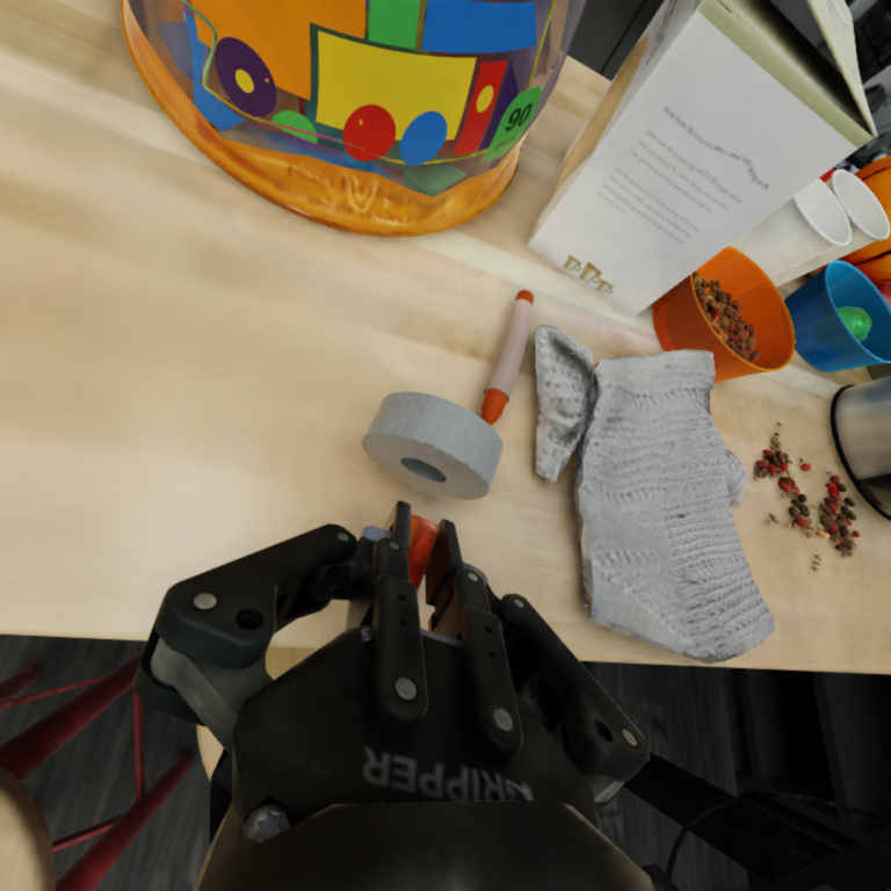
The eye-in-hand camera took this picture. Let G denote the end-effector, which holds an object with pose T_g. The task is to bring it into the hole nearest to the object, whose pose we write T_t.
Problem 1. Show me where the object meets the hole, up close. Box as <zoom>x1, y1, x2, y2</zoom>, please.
<zoom>360, 450, 500, 590</zoom>
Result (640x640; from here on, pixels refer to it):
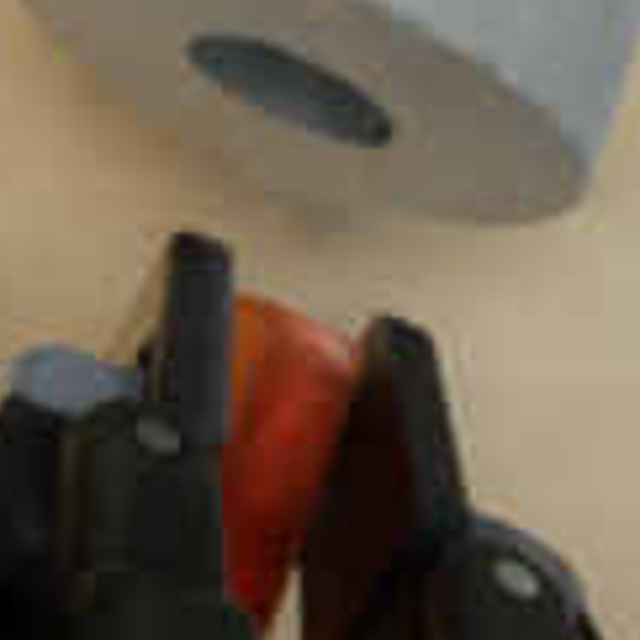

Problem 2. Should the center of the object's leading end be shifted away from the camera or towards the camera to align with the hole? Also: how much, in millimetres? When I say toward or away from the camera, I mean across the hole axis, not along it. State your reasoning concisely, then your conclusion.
Leading end at (286, 327), hole at (293, 93)
Gap along the axis ≈ 20.8 mm
Pushed straight in, it lands at (356, 150)
Its miss has a component of 29.2 px away from the camera
Scale that way ≈ 2.85 px/mm
Offset = 29.2 / 2.85 = 10.2 mm
So: Towards, 10.2 mm

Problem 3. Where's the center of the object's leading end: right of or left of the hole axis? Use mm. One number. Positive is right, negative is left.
8.5

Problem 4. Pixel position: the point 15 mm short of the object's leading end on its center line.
(234, 465)

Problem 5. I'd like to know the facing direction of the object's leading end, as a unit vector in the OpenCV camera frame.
[0.33, -0.86, 0.39]

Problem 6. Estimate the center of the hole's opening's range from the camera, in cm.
18.2 cm

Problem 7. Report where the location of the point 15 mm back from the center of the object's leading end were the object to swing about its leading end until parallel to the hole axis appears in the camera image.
(232, 464)
